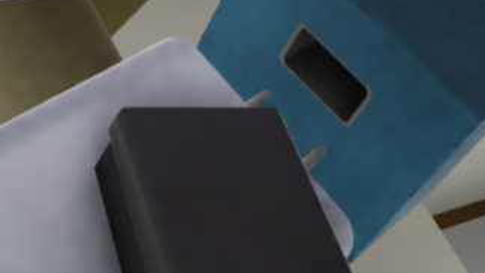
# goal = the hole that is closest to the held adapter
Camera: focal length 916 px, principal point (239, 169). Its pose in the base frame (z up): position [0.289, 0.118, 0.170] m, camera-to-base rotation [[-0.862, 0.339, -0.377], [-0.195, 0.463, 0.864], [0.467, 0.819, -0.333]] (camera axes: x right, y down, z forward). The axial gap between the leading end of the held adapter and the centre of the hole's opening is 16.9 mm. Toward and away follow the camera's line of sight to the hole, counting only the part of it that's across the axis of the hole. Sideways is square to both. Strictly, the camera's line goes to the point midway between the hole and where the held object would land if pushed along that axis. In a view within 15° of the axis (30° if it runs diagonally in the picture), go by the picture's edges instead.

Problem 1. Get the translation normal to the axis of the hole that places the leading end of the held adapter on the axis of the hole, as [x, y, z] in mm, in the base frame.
[1.5, 0.3, -4.8]

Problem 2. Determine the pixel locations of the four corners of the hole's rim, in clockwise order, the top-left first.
(303, 26), (370, 91), (345, 124), (281, 60)

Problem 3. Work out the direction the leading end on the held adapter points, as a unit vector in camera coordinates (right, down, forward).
[0.62, -0.43, 0.66]

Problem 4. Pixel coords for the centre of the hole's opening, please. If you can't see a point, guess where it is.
(324, 75)

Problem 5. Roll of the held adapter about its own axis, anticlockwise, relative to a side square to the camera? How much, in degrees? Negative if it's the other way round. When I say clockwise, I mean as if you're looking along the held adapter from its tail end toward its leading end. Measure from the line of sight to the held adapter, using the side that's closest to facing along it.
14

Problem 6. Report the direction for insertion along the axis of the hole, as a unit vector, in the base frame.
[-0.93, 0.26, -0.26]

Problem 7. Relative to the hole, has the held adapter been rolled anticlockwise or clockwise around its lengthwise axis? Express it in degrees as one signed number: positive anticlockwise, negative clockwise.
-1

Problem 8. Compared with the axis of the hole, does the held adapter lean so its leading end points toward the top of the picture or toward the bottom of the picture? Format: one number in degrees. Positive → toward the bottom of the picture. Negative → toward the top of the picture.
-1

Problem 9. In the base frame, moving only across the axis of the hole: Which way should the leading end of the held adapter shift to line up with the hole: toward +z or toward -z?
-z

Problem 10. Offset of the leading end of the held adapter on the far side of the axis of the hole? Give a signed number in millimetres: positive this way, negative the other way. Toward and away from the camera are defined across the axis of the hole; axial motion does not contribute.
-1.9

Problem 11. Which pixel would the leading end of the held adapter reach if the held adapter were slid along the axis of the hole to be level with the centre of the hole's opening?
(345, 93)

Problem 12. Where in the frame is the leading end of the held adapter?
(289, 129)

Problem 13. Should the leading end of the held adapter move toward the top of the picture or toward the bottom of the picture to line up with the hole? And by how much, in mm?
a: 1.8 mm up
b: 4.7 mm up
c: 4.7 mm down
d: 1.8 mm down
b

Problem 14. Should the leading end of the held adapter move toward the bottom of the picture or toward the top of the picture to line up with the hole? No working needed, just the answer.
up

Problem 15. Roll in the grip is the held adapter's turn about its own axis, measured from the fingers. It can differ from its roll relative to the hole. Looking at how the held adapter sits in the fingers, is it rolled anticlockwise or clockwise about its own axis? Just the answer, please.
anticlockwise

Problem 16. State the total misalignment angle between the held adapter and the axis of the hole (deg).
1
